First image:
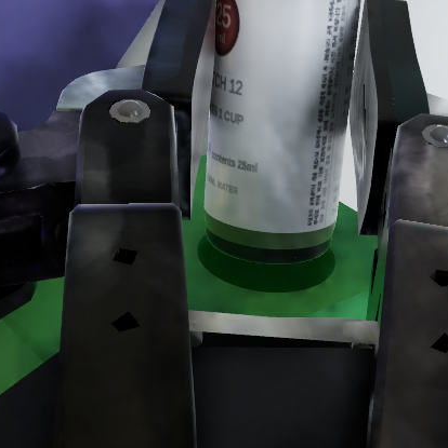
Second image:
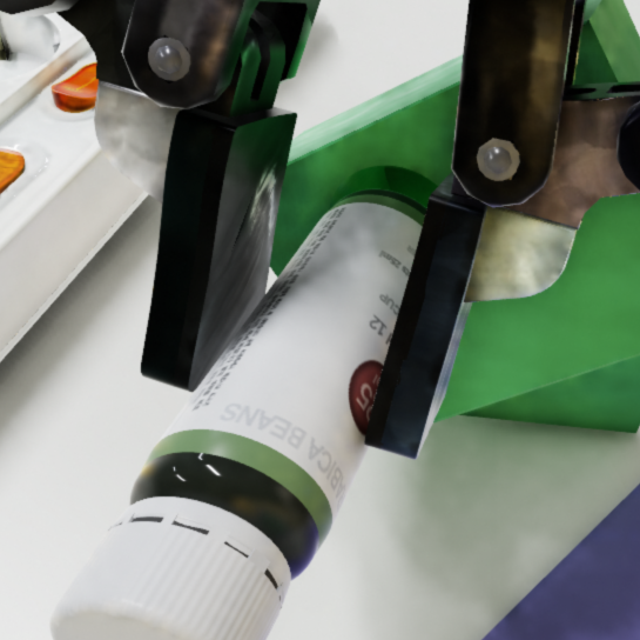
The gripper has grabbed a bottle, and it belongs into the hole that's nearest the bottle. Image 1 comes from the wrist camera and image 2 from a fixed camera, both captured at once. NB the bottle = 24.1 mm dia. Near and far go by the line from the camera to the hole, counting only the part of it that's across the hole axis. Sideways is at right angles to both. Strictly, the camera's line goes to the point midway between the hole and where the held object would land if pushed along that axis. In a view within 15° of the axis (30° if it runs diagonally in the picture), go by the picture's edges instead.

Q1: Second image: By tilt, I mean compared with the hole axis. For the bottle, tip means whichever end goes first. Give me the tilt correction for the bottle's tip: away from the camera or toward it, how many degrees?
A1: Away from the camera, 8°

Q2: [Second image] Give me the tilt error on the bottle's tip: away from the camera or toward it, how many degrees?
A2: Toward the camera, 8°

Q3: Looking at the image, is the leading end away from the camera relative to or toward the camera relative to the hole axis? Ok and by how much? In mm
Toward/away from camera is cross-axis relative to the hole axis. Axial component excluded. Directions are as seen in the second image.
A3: away, 0.5 mm
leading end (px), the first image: [267, 245]
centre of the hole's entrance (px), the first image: [266, 254]
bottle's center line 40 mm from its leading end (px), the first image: [286, 25]
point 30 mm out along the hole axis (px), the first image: [284, 102]
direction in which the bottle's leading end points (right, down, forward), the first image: [-0.09, 0.93, 0.35]
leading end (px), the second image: [392, 238]
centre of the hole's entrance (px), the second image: [395, 231]
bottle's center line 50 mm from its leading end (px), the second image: [265, 453]
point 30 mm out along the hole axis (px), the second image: [328, 317]
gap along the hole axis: 1.6 mm
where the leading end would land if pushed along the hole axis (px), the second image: [395, 234]
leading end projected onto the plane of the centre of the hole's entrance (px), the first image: [266, 252]

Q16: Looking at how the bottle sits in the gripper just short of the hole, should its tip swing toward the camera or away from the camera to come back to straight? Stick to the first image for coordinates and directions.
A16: Its tip should swing 9° away from the camera.
